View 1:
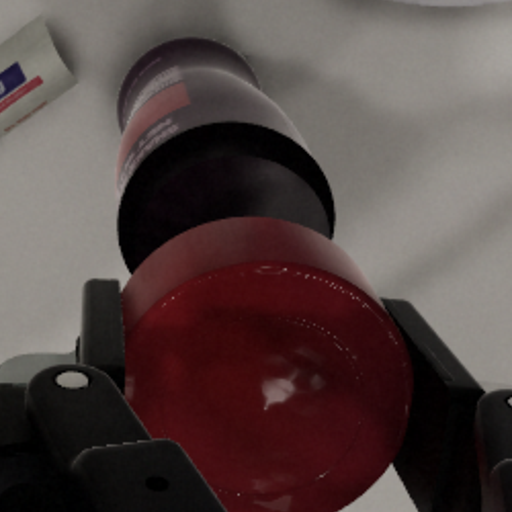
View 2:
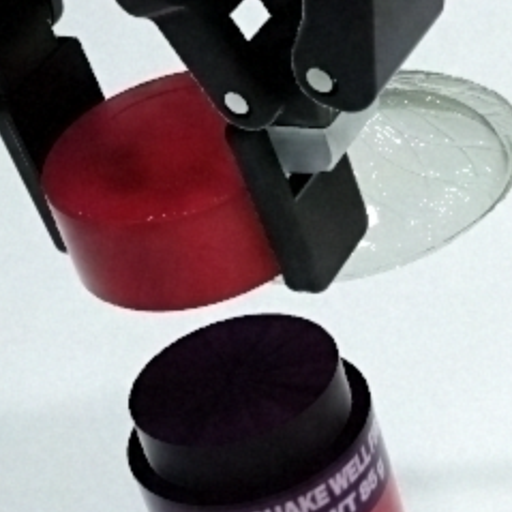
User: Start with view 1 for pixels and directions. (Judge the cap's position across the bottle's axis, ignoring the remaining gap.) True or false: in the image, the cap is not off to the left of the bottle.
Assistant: False
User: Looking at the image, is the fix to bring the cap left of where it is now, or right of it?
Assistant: The fix is to bring it right.
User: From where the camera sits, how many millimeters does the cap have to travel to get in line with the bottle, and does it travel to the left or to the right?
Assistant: 3 mm, to the right
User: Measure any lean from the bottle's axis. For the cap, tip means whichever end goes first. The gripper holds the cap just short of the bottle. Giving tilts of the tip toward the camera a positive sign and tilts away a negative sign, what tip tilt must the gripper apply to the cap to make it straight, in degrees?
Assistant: +3°
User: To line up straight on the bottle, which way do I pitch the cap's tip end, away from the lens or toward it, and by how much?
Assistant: Toward the lens, 3°
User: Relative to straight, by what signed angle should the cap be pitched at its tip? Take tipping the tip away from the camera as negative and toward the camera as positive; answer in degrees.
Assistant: +3°
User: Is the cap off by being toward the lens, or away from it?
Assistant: Away from the lens, 3 mm.
